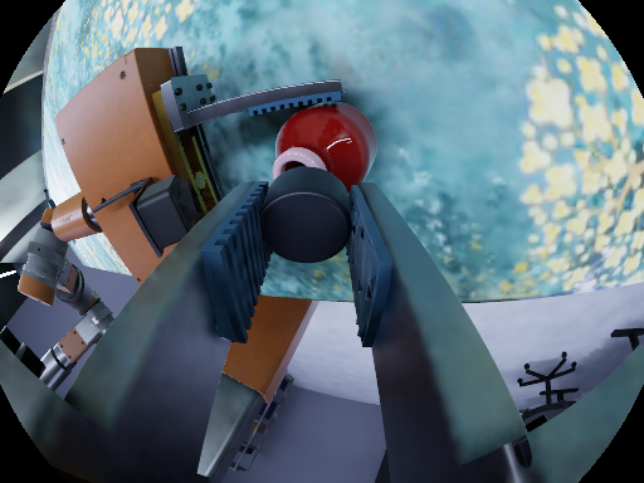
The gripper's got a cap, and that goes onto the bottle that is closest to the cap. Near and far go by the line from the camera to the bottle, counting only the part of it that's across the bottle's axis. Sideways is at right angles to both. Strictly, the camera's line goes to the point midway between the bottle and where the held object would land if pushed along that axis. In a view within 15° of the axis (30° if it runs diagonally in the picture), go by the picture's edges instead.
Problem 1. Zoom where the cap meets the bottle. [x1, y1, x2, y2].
[250, 90, 430, 270]
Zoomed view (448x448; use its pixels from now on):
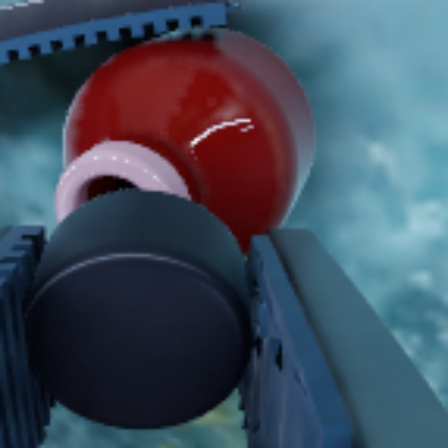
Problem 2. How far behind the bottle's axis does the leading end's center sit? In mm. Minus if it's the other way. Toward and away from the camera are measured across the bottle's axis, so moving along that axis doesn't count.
-8
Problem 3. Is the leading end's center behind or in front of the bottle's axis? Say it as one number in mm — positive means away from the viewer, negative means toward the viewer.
-8
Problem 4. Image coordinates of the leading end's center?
(142, 283)
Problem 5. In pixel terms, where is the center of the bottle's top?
(113, 221)
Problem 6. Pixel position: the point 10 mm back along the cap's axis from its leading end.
(137, 331)
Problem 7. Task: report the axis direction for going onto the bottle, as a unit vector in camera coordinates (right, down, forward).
[0.35, -0.62, 0.70]
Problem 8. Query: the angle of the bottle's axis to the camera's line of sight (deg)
37.3°
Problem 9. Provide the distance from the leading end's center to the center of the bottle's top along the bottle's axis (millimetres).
15 mm
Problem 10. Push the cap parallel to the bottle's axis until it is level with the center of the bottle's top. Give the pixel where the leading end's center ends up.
(185, 229)
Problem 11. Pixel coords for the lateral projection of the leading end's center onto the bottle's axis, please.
(62, 271)
